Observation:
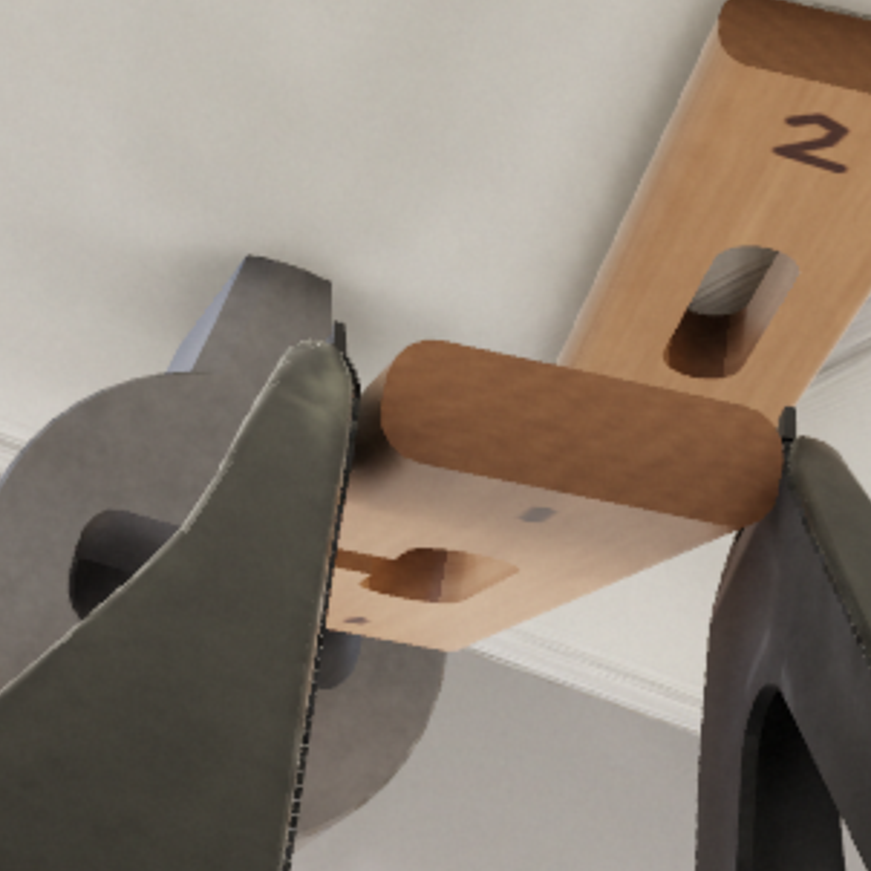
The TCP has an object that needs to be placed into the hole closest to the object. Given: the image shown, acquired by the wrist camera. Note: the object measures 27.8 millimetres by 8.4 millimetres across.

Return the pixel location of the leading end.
[350, 590]
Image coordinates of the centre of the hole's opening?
[220, 599]
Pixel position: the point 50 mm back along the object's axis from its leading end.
[454, 521]
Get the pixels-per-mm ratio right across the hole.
9.0
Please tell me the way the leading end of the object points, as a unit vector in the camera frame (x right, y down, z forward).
[-0.27, 0.27, 0.93]
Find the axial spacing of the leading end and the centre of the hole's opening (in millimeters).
21.4 mm
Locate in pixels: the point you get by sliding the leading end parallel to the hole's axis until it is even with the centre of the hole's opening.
[281, 651]
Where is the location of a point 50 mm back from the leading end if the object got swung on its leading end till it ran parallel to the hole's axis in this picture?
[553, 407]
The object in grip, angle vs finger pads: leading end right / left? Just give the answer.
left
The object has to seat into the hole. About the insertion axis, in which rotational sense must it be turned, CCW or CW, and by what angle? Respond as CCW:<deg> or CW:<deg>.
CW:3
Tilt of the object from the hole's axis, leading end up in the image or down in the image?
up
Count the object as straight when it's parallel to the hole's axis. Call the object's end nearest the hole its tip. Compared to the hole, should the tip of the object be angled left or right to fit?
Left.
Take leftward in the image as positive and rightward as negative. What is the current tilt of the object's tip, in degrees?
-9°
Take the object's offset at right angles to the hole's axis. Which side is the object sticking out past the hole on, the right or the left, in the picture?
right
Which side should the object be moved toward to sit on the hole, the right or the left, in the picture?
left
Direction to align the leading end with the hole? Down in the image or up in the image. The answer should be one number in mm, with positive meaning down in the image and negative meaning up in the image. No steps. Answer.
-4.8
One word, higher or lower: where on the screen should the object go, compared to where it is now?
higher
